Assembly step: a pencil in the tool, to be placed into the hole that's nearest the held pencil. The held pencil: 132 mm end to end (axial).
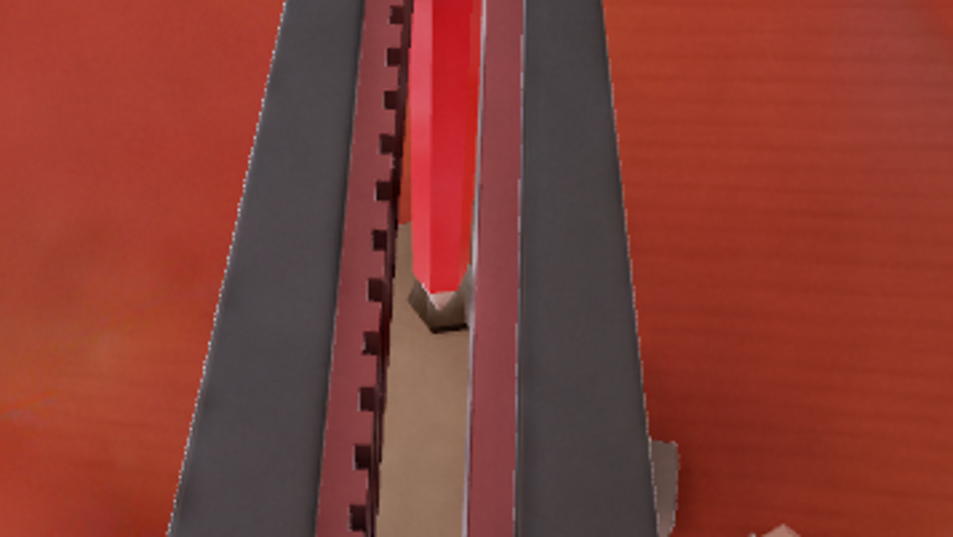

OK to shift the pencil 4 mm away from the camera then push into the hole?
No. Tilt the pencil's back end 3° towards the camera, pivoting on its leading end. Then make that move, and push it straight in.
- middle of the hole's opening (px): [448, 295]
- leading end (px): [439, 310]
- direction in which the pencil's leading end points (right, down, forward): [-0.01, 0.49, 0.87]
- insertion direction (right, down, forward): [0.01, 0.45, 0.89]
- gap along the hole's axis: 5 mm
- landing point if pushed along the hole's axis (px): [440, 318]
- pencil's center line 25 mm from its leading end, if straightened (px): [436, 260]
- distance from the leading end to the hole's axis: 4 mm
